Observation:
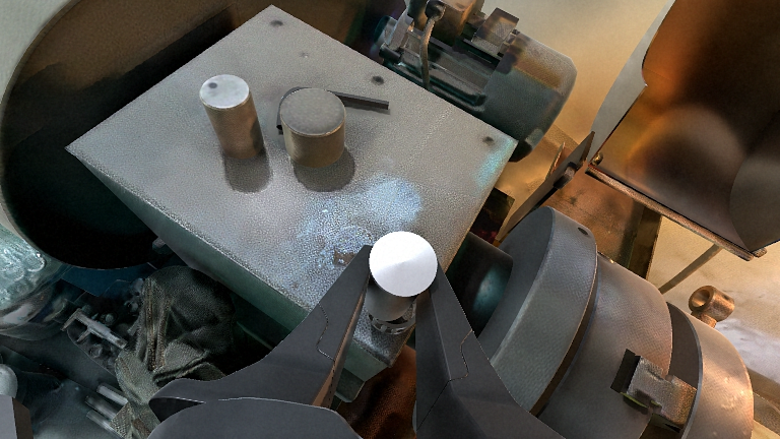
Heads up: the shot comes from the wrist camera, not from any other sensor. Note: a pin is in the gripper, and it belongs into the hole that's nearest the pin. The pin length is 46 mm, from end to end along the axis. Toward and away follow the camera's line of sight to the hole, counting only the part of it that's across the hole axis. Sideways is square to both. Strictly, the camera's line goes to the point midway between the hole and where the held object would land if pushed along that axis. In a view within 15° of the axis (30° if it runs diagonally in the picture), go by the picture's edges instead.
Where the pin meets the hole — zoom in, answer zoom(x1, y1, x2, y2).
zoom(310, 220, 440, 350)
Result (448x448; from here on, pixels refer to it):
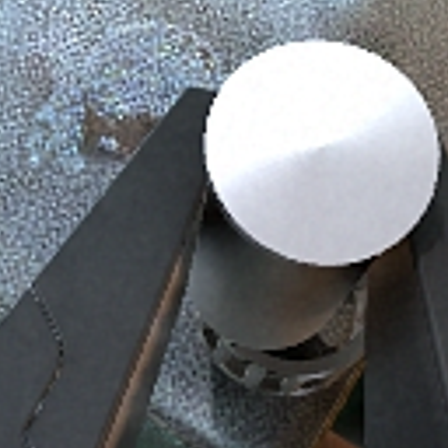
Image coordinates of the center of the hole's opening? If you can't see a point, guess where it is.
(297, 280)
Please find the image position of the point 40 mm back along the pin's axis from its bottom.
(313, 166)
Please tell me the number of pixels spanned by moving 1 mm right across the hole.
7.8
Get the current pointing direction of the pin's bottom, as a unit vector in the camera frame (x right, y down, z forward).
[-0.12, 0.44, 0.89]
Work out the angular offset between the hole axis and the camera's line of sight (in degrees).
17°
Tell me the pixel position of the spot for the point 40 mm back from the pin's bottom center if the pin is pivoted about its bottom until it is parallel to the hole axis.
(320, 161)
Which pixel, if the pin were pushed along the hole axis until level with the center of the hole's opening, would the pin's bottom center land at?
(258, 282)
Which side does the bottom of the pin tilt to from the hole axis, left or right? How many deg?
right, 1°
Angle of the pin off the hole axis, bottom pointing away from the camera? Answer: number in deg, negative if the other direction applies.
+1
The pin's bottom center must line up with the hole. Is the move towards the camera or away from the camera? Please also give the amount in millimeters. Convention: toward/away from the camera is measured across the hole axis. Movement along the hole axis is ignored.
away, 2.8 mm
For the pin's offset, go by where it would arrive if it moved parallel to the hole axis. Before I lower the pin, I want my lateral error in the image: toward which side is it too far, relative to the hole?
The left.
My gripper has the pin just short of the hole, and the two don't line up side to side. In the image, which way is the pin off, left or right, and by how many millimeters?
Left, 4.2 mm
